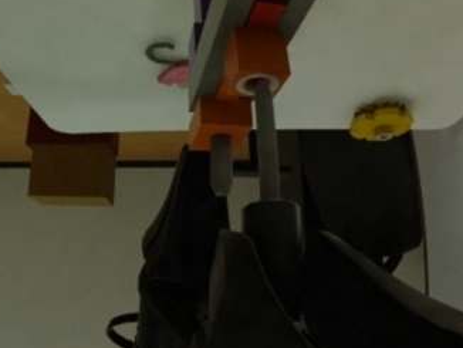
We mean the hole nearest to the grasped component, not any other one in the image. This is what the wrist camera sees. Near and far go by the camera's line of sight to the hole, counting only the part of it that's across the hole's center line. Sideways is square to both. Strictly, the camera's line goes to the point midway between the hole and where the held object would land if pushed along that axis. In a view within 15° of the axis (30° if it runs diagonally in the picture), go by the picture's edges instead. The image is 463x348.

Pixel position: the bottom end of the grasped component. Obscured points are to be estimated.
(261, 80)

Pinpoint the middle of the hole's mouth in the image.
(257, 85)

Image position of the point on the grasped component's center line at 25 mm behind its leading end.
(267, 155)

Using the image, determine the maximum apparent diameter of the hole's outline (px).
30

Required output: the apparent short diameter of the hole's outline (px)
14

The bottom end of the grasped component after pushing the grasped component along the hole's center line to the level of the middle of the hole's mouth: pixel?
(261, 74)

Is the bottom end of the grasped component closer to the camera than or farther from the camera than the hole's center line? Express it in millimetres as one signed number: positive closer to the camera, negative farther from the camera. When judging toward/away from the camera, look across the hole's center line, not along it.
6.8

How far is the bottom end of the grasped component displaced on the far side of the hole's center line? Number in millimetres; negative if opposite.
-6.8

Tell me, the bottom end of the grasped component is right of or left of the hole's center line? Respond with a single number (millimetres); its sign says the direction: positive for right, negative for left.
1.4

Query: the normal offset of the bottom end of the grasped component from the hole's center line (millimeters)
7.0
